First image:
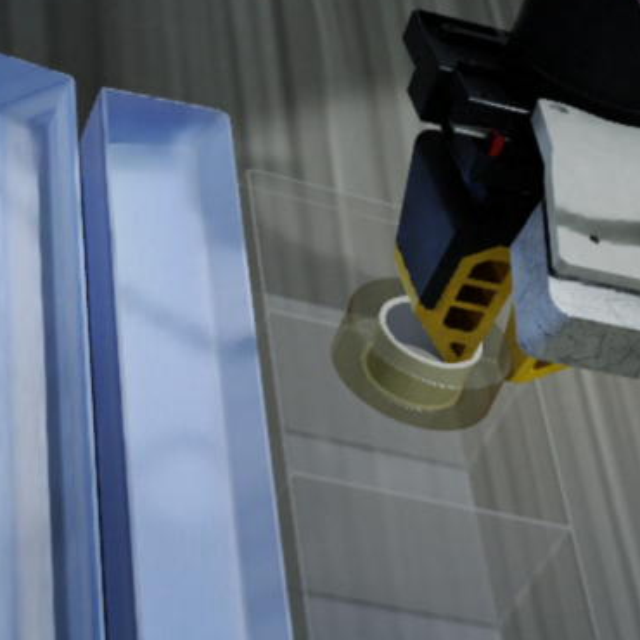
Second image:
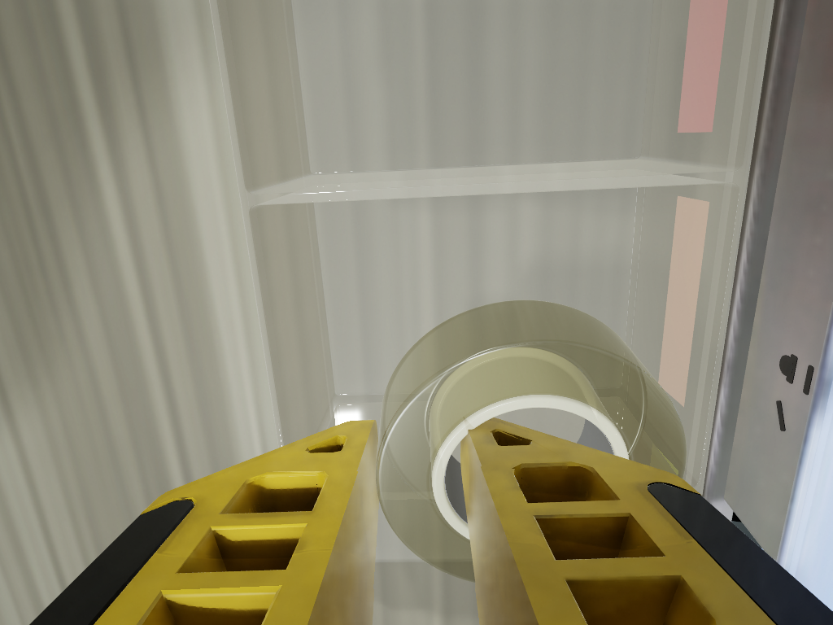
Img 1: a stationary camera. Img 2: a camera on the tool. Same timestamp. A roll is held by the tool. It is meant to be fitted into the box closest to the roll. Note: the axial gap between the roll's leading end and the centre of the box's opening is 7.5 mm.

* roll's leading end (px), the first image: (411, 374)
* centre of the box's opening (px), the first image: (418, 418)
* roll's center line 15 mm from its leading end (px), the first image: (428, 337)
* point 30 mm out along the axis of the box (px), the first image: (458, 351)
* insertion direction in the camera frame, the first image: [-0.44, 0.70, 0.56]
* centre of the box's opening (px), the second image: (488, 357)
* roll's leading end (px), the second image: (512, 420)
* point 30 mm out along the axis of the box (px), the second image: (505, 433)
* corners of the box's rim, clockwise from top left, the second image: (246, 204), (742, 181), (698, 489), (290, 495)
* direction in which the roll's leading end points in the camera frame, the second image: [-0.01, -0.40, 0.92]
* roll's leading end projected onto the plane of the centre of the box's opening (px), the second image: (508, 402)
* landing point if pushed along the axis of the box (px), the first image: (401, 390)
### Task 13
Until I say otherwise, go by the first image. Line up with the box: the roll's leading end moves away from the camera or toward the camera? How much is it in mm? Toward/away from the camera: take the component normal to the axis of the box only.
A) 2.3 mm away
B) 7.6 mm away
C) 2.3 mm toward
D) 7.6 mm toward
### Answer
D
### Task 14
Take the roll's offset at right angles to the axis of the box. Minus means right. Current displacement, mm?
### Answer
8.8 mm
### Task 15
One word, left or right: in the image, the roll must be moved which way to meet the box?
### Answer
right
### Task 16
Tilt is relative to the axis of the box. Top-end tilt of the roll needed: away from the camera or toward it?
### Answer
The top end needs tilting 3° toward the camera.
